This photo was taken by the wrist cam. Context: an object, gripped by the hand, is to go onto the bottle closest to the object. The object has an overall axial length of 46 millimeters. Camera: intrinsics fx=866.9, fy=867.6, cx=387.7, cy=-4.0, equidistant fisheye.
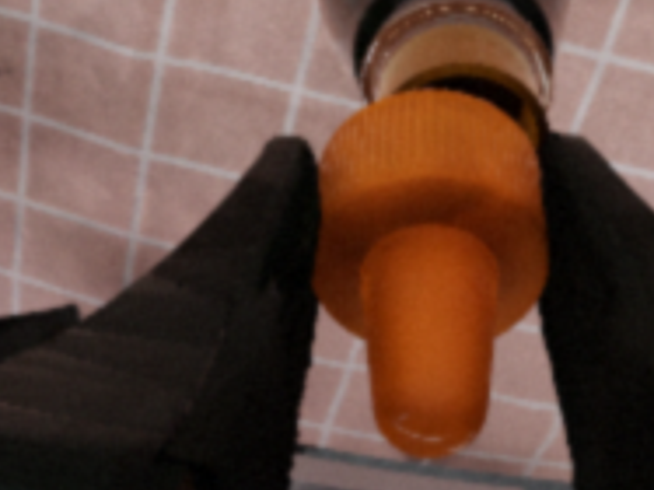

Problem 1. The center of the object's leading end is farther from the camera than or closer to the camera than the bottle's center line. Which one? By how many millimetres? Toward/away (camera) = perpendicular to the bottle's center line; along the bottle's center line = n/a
4.4 mm farther

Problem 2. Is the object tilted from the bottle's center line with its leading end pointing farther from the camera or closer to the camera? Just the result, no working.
Closer

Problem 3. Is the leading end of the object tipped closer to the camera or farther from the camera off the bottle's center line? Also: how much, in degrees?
3° closer
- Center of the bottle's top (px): (461, 144)
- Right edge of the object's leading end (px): (539, 177)
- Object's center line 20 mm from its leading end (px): (431, 278)
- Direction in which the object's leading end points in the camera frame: [0.02, -0.38, 0.92]
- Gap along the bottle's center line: 3.3 mm
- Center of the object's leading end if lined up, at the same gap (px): (462, 156)
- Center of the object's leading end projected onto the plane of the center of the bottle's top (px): (428, 172)
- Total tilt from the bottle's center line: 3°
